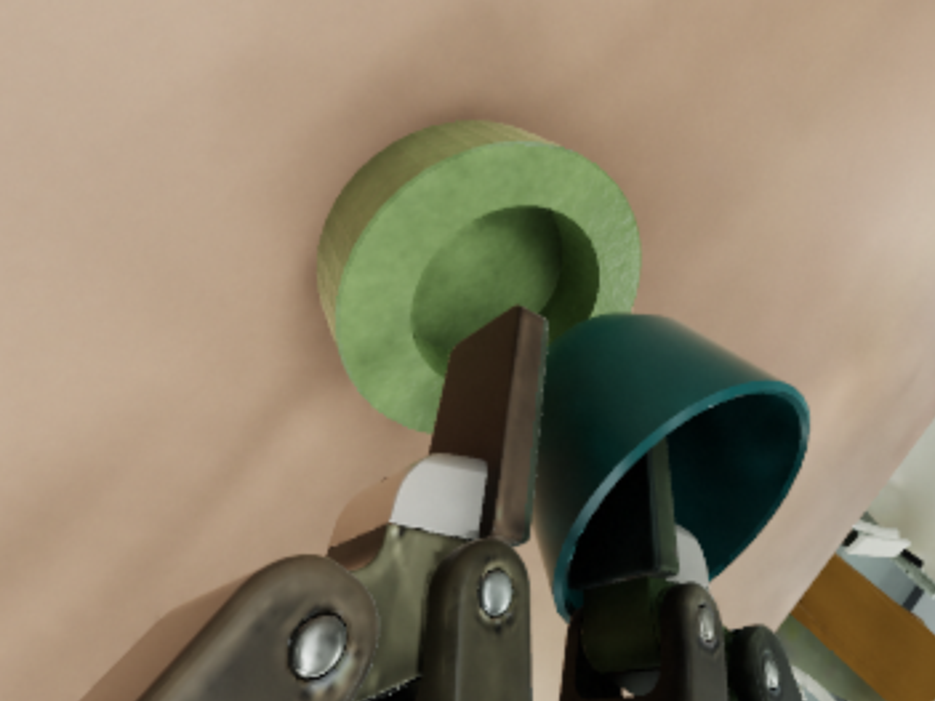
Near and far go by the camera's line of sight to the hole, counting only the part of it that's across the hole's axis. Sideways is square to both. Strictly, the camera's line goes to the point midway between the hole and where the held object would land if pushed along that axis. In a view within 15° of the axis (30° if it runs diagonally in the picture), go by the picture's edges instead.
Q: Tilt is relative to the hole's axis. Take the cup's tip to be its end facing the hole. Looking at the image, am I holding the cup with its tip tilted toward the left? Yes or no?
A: No
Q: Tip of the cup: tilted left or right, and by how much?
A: Right by 5°
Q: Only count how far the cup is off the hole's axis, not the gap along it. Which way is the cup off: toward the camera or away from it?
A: Away from the camera, 12.7 mm.
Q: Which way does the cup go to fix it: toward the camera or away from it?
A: Toward the camera, 12.7 mm.
